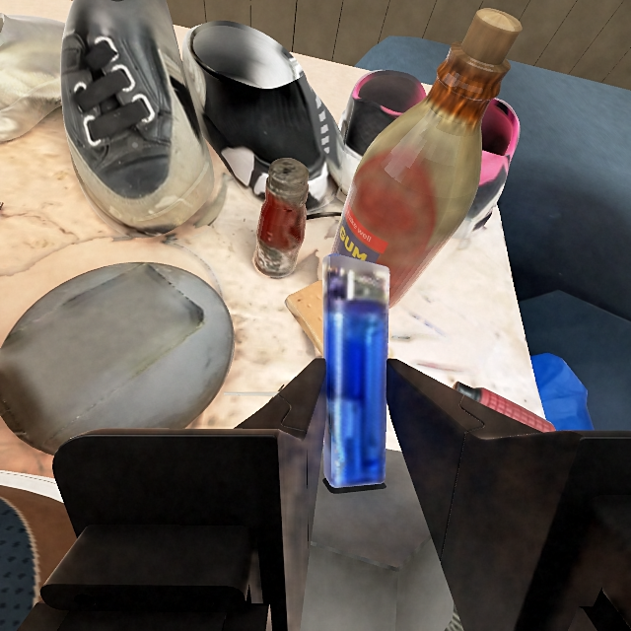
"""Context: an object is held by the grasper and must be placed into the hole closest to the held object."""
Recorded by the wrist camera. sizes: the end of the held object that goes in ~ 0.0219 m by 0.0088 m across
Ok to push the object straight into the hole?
No. Turn the object 2° anticlockwise, as seen from its tail end. Then guide it straight in.
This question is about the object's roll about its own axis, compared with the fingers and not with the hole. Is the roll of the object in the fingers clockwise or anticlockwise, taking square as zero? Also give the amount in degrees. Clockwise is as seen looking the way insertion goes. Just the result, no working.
9° anticlockwise
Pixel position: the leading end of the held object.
(354, 480)
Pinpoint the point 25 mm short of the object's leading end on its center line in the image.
(354, 414)
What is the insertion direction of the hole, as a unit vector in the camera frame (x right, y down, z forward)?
[-0.03, 1.00, 0.08]
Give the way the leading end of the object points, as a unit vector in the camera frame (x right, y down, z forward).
[0.00, 1.00, 0.07]
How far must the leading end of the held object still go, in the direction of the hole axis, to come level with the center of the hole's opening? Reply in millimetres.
1.2 mm
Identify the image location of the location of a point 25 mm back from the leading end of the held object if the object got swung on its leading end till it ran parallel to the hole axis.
(356, 415)
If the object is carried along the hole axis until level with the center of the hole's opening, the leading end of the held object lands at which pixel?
(354, 484)
